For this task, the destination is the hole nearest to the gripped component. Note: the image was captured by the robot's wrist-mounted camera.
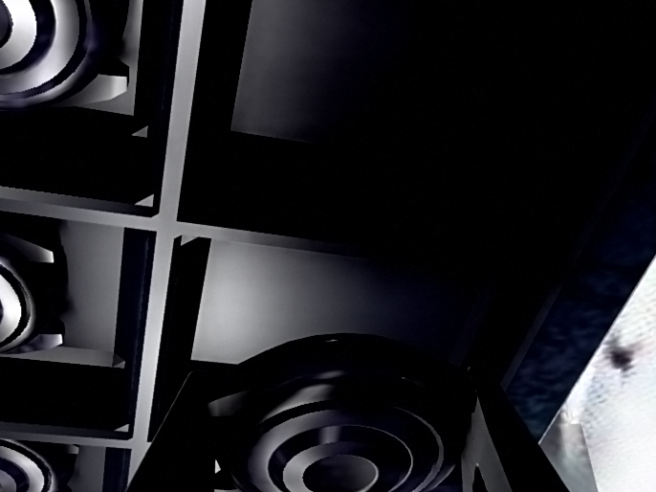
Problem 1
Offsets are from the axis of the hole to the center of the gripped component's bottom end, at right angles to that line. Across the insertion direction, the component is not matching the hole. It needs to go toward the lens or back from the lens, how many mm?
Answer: Back from the lens, 17.6 mm.
